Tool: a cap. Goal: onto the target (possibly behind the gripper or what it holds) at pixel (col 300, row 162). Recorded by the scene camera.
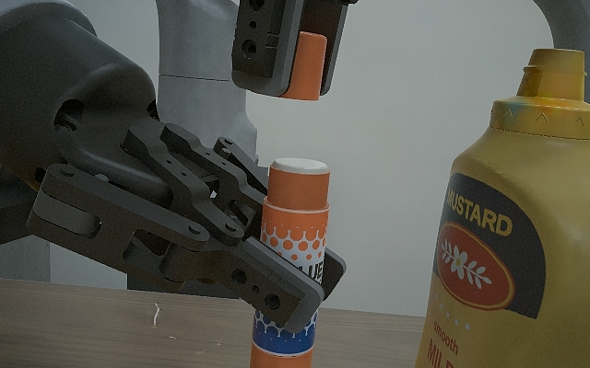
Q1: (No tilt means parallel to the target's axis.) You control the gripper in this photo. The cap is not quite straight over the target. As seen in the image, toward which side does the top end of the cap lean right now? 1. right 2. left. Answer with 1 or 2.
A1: 1
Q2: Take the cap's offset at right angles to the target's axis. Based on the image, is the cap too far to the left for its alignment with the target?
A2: Yes
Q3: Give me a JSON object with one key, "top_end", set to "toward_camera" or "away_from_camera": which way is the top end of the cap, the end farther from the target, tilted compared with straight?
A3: {"top_end": "toward_camera"}
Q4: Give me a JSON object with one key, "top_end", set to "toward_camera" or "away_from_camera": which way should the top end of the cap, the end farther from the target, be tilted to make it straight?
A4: {"top_end": "away_from_camera"}
